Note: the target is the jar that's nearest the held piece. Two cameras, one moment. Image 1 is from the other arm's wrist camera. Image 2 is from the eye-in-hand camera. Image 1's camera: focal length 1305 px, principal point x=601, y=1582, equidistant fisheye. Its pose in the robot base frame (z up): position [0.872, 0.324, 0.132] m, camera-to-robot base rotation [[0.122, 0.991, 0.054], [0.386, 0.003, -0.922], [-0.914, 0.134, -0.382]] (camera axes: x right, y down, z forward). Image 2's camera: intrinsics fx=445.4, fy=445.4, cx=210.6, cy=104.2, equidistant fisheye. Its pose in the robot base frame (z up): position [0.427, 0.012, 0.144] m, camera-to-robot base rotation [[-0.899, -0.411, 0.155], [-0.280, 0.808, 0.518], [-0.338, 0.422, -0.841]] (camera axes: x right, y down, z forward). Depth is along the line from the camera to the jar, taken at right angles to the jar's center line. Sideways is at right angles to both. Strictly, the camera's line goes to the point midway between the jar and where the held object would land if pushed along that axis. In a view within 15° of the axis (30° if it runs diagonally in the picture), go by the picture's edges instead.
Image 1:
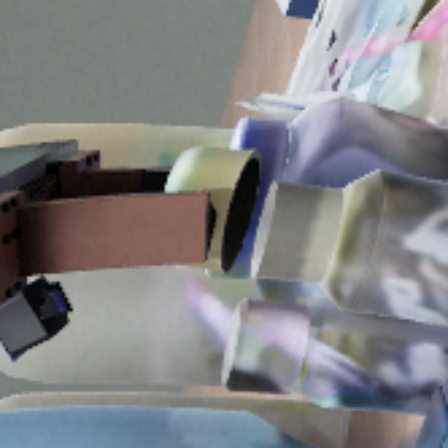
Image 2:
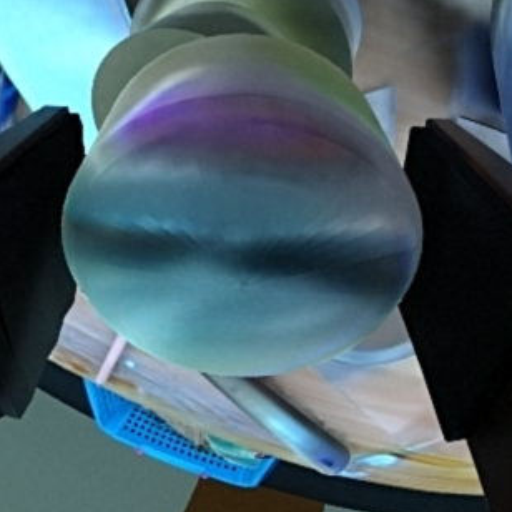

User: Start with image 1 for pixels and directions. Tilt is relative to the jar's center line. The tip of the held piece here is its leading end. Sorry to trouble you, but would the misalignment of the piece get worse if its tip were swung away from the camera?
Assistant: No
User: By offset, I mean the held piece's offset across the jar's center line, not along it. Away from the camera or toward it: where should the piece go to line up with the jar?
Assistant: Toward it
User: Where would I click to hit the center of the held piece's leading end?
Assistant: x=241, y=211
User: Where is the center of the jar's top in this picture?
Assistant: x=263, y=229
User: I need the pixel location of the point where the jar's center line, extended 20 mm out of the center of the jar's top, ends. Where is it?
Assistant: x=202, y=225
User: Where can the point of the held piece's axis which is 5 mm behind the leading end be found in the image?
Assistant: x=226, y=209
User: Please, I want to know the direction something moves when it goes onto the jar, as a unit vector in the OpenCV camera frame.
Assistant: [0.91, -0.13, 0.38]
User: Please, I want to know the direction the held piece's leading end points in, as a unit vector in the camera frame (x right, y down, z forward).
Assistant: [0.96, 0.11, 0.27]
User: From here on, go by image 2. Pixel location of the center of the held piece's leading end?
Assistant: x=243, y=180
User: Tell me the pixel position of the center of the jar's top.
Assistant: x=181, y=129
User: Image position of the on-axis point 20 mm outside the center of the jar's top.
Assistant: x=128, y=193
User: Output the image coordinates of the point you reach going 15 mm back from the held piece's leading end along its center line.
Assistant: x=241, y=243
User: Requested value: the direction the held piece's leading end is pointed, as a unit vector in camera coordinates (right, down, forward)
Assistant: [0.08, -0.41, 0.91]
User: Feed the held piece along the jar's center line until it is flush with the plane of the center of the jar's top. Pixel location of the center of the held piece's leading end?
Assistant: x=254, y=157
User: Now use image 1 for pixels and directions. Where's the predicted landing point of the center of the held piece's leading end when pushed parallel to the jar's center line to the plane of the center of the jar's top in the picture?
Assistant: x=263, y=213
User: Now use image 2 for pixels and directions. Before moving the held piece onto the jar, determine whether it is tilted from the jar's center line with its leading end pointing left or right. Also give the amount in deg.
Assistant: 13 degrees left
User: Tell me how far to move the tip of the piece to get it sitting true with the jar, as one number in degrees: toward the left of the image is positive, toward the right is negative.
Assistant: -13°
